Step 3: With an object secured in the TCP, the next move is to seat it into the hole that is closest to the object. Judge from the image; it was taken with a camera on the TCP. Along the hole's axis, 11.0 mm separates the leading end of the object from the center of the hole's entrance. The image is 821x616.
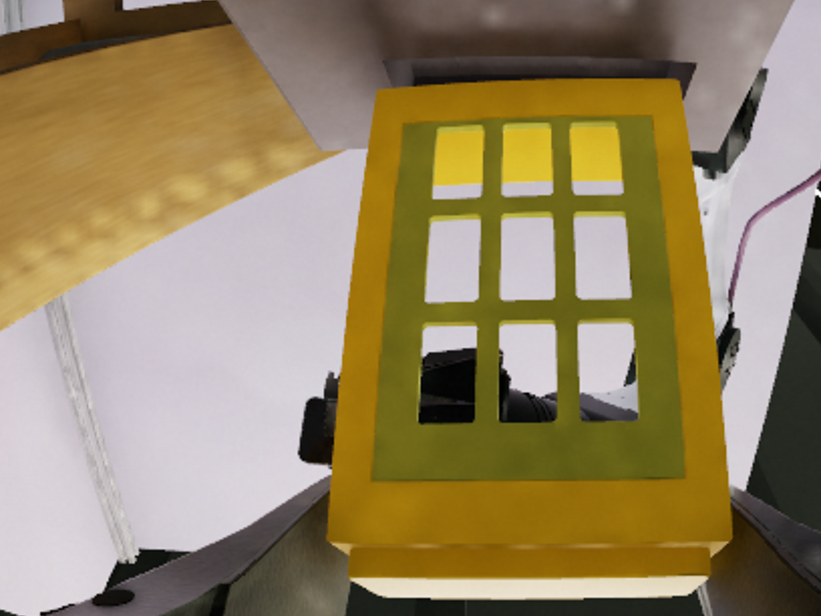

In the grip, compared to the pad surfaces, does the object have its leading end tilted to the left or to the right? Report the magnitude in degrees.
1° right
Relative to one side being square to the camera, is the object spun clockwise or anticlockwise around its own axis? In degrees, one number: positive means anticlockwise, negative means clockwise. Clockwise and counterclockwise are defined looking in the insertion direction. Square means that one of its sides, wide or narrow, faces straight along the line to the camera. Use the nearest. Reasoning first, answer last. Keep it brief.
Across its leading end, its midline runs from (390, 139) to (671, 131)
Square to the camera, that would run from (388, 135) to (670, 135)
So it's rolled about 3° anticlockwise
So: 3
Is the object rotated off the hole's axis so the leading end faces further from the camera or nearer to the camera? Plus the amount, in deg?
15° further
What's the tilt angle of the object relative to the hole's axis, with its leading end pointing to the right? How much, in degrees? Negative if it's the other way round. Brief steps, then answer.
Leading end at (529, 132)
50 mm back along its center line: (529, 328)
If it were straight, that would be at (525, 349)
The difference has a component of 3.6 px to the right
At about 4.98 px/mm, that's 3.6 / 4.98 = 0.7 mm
Its back end leans asin(0.7 / 50) = 1° that way, so its leading end points to the left
So: -1
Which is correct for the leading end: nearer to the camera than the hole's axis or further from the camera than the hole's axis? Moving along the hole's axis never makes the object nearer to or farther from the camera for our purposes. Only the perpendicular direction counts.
nearer
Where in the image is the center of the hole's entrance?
(539, 98)
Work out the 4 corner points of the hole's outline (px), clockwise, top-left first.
(380, 60), (697, 62), (670, 137), (409, 135)
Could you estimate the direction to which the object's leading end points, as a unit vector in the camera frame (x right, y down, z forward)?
[0.01, -0.95, 0.31]
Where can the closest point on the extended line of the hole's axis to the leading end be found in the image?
(538, 139)
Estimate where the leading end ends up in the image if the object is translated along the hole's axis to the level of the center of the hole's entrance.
(530, 90)
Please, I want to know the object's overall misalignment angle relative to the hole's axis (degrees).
15
